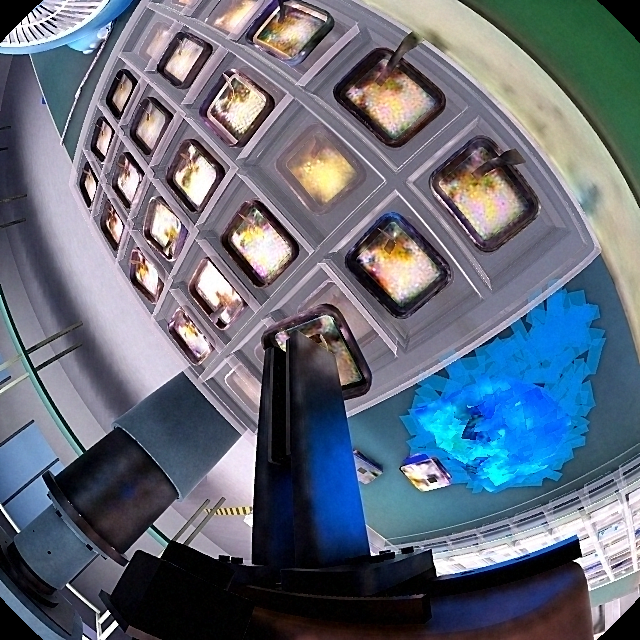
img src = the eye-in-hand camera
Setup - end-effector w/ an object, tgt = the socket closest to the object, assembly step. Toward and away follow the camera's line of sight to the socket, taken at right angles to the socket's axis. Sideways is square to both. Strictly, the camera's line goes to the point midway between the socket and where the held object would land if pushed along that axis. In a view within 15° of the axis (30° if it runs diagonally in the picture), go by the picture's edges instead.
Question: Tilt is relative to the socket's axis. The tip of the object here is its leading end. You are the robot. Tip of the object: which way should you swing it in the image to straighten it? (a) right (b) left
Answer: a
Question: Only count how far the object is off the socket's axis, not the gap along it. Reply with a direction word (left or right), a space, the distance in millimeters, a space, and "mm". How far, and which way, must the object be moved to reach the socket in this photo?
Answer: left 3.6 mm
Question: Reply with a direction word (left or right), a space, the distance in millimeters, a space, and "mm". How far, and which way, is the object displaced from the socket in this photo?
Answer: right 3.6 mm
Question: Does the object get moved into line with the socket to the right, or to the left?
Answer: left
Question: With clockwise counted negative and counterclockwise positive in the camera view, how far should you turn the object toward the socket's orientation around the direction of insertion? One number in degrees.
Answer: +18°
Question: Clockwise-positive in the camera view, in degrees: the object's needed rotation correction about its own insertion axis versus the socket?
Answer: -18°
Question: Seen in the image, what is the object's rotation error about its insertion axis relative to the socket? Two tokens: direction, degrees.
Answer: clockwise 18
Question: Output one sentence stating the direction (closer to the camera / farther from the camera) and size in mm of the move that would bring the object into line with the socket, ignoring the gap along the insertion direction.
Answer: Move it 8.1 mm farther from the camera.
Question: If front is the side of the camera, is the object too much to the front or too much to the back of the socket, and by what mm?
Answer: Too much to the front, 8.1 mm.
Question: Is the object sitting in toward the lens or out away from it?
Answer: in
